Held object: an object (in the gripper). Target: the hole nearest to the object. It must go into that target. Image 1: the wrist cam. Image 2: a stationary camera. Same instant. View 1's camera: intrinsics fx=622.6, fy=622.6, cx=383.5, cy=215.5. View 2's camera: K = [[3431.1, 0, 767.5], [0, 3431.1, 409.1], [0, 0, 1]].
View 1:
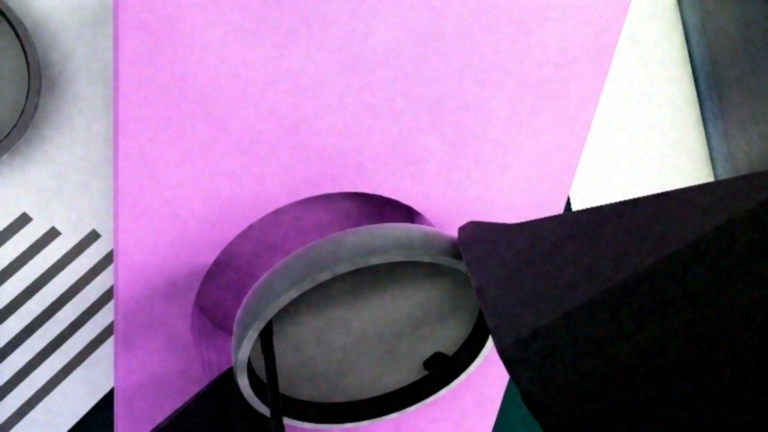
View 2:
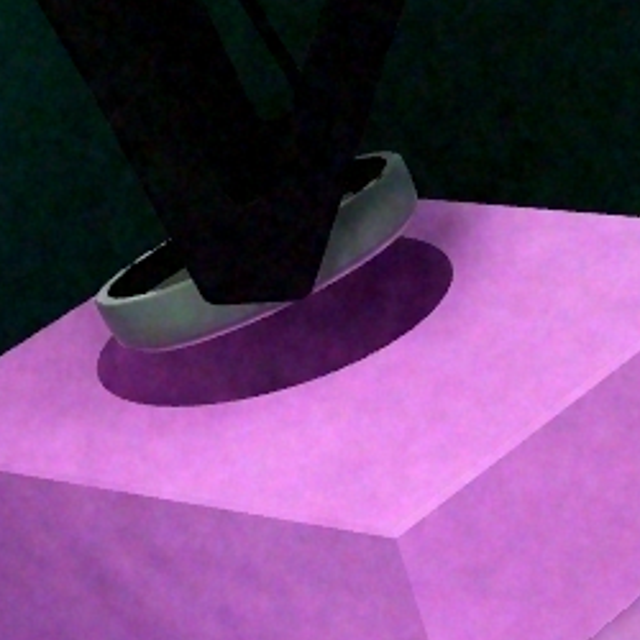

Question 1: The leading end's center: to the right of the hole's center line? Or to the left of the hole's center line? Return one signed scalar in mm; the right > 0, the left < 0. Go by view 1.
5.4
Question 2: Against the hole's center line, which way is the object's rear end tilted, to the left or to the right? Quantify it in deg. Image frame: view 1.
left, 7 degrees
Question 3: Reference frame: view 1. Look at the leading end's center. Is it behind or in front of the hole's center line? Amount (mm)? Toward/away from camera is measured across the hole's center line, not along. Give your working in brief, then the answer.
View 1: leading end at (362, 312), hole at (332, 316)
View 2: leading end at (275, 282), hole at (275, 317)
Let g be the gap along the axis, d the offset away from view 1's camera, and s the offset to the right in view 1
s ≈ 5.4 mm
In view 1 it looks 1.7 mm out along the axis: 0.63 g + 0.78 d - 0.03 s = 1.7
In view 2 it looks 4.8 mm out along the axis: 0.93 g + 0.14 d - 0.34 s = 4.8
Solving: g = 7.7 mm, d = -3.8 mm
Final answer: in front, 3.8 mm
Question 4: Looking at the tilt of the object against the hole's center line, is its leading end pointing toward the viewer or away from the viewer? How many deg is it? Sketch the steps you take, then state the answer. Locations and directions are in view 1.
Leading end at (362, 312)
20 mm back along its center line: (392, 406)
If it were straight, that would be at (400, 385)
The difference has a component of 18.0 px away from the viewer
At about 4.39 px/mm, that's 18.0 / 4.39 = 4.1 mm
Its rear end leans asin(4.1 / 20) = 12° that way, so its leading end points toward the viewer
Final answer: toward, 12 degrees
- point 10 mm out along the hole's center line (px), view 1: (346, 347)
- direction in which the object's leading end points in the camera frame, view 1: [-0.26, -0.64, 0.72]
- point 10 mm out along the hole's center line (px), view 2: (255, 256)
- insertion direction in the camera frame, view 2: [0.23, 0.87, 0.43]
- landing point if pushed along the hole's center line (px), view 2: (290, 329)
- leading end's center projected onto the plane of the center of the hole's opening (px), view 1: (351, 290)
